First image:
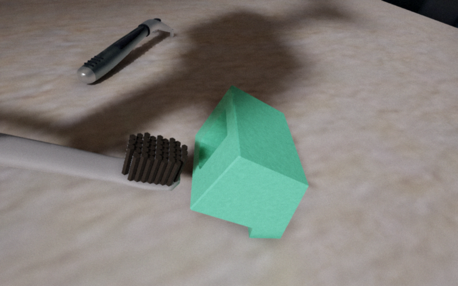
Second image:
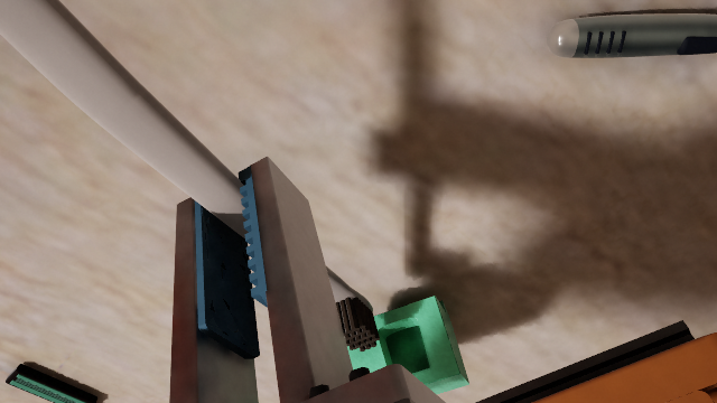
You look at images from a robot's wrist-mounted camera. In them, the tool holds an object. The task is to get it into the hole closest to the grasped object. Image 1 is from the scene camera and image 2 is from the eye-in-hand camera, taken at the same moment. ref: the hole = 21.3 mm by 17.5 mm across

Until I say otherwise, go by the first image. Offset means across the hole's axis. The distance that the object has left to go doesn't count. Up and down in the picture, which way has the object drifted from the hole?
Down
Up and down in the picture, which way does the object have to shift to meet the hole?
Up
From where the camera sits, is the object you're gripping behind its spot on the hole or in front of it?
In front
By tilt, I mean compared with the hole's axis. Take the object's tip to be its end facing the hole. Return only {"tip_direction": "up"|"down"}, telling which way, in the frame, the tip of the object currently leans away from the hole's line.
{"tip_direction": "up"}
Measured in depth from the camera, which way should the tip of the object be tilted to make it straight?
Away from the camera
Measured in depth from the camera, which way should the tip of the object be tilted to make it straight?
Away from the camera
